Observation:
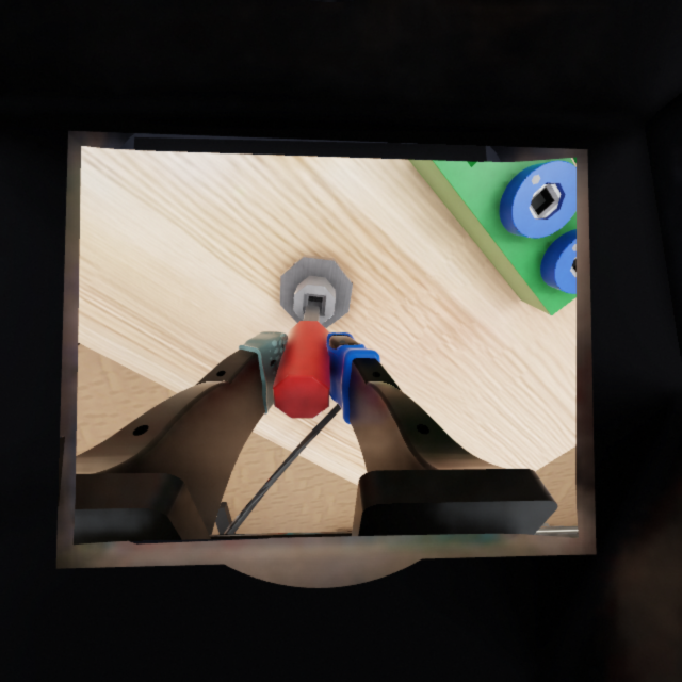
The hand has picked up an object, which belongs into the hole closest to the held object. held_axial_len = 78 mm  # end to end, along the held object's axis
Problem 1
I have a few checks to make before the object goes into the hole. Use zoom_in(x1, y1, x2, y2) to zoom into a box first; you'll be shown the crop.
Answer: zoom_in(260, 260, 370, 370)
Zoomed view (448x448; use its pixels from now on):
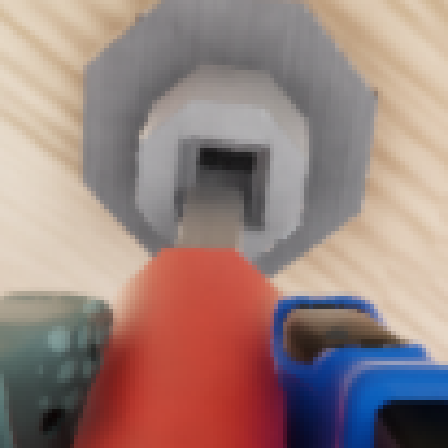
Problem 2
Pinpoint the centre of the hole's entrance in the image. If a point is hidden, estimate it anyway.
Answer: (221, 184)
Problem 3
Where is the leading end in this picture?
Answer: (215, 208)
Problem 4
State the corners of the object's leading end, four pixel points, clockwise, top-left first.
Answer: (190, 184), (240, 185), (240, 231), (191, 230)
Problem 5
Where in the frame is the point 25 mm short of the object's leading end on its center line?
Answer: (205, 285)
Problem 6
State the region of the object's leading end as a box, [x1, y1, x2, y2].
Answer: [190, 184, 240, 231]
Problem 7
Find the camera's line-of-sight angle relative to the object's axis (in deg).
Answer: 22
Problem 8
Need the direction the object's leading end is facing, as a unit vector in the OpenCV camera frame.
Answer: [-0.04, -0.48, 0.88]
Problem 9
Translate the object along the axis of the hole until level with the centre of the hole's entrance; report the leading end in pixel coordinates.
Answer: (216, 205)
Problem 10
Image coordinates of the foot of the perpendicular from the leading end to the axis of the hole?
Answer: (221, 187)
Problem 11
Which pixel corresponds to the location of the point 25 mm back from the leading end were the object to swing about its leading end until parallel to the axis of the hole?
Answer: (204, 280)
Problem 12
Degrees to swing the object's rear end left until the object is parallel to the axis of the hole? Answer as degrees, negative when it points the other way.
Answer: +1
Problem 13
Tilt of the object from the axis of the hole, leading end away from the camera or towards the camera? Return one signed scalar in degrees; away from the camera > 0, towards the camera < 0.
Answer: -1
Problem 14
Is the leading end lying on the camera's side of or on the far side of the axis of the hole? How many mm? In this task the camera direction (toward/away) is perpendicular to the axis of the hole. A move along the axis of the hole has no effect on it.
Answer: 3.3 mm to the far side
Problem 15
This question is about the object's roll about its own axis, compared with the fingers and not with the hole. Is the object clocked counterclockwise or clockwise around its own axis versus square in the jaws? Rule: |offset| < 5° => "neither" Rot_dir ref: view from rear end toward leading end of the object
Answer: neither
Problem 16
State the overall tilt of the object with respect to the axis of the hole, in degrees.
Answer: 2
